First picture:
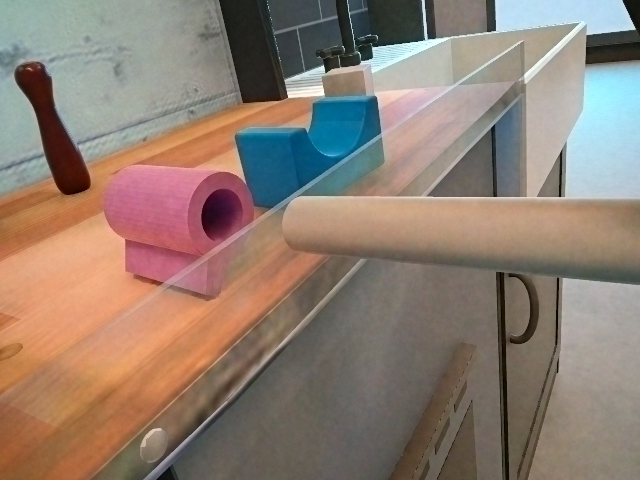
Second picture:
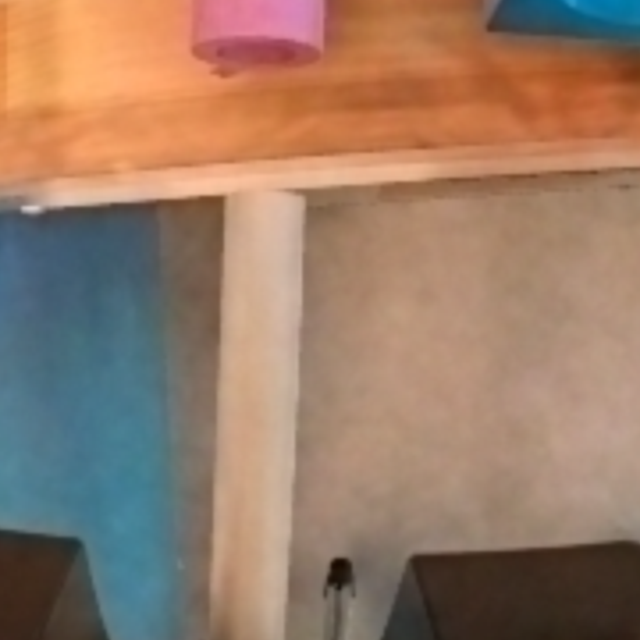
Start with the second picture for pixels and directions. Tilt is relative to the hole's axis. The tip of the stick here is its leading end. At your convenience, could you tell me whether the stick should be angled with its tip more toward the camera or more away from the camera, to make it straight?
Toward
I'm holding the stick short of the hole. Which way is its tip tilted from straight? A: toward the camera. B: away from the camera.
B
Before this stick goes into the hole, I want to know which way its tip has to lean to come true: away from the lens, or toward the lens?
Toward the lens
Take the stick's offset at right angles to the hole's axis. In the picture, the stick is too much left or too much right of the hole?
Too much right
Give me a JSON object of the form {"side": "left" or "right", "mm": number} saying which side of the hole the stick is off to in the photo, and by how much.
{"side": "right", "mm": 3}
